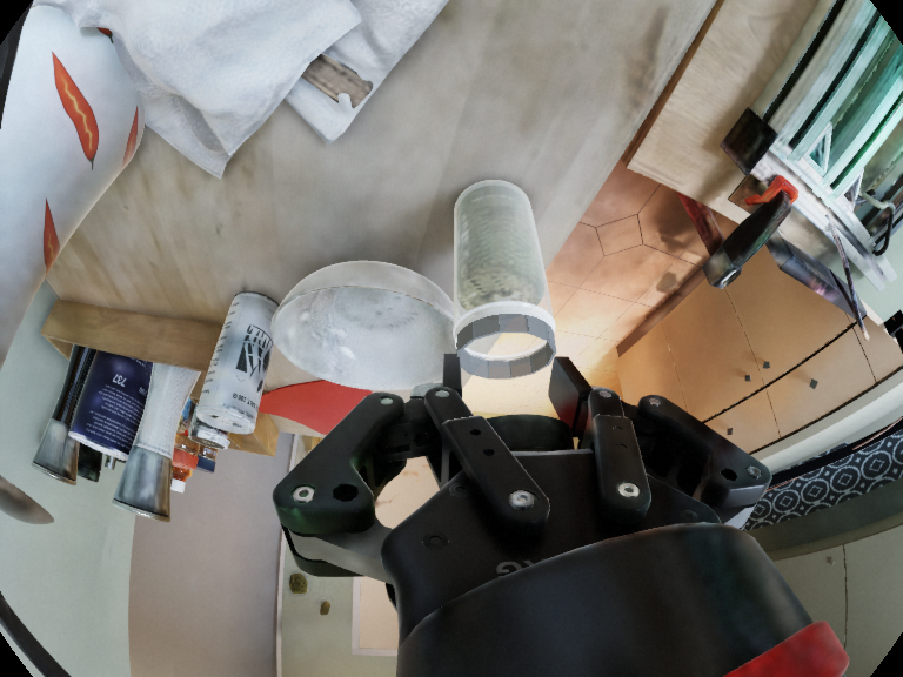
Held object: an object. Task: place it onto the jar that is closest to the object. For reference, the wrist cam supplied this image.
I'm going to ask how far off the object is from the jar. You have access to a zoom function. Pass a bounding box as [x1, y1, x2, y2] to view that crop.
[390, 310, 580, 500]
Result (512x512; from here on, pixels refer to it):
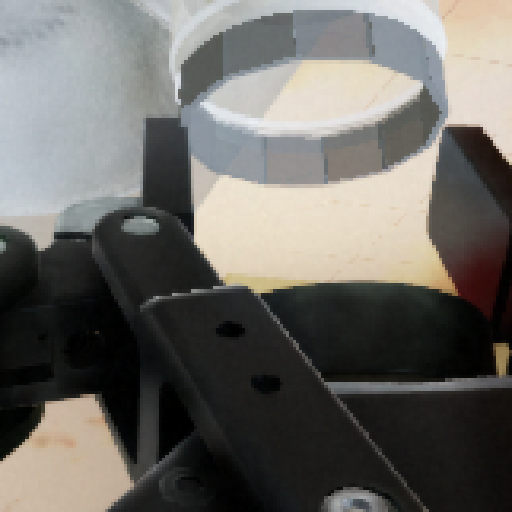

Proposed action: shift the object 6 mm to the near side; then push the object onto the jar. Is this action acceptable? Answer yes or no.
No. Swing the object's back end 7° to the far side, pivoting on its leading end. Then make that move, and push it straight on.

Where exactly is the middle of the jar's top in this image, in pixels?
(313,128)

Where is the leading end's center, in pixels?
(328,355)

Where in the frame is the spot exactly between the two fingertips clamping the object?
(308,168)

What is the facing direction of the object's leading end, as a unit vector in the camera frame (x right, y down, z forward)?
[0.01, -0.77, 0.63]

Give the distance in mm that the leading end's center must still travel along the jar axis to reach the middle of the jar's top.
36 mm

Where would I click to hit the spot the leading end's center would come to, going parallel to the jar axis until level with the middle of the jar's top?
(314,146)
